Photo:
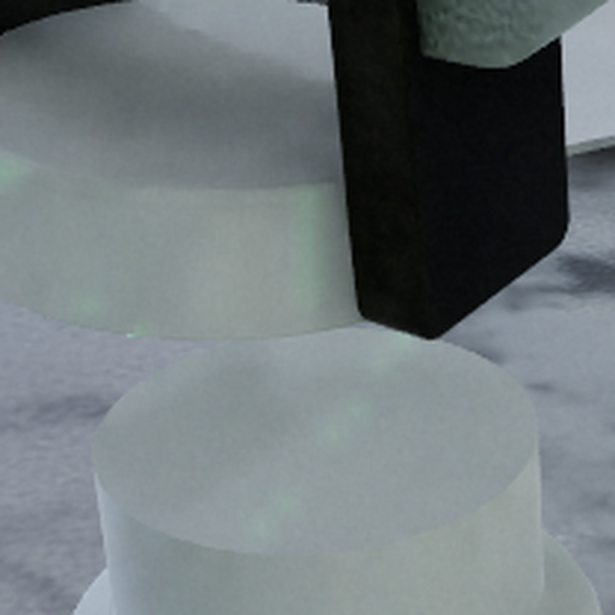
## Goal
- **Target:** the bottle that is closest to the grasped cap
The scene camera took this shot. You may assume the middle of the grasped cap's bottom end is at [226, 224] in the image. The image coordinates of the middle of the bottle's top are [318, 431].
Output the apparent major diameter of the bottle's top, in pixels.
447
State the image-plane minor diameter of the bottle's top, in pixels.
227
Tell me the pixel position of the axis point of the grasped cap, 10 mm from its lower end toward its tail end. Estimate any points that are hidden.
[222, 121]
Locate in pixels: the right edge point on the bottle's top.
[538, 411]
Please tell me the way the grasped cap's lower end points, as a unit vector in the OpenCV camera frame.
[-0.09, 0.88, 0.46]
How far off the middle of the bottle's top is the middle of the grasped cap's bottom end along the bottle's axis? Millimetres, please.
20 mm
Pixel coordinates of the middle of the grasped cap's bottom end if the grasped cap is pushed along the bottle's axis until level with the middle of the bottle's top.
[246, 416]
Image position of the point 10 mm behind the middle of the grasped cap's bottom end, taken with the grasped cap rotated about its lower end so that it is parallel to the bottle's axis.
[216, 123]
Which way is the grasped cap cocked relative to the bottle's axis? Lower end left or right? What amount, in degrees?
3 degrees left
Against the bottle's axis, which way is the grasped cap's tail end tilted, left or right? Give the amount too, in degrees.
3 degrees right
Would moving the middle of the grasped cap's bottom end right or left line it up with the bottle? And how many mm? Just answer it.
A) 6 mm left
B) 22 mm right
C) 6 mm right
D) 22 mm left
C
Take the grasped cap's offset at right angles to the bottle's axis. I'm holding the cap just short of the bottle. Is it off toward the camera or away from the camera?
It's off away from the camera.
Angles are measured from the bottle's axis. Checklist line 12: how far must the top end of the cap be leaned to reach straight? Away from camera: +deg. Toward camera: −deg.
-2°
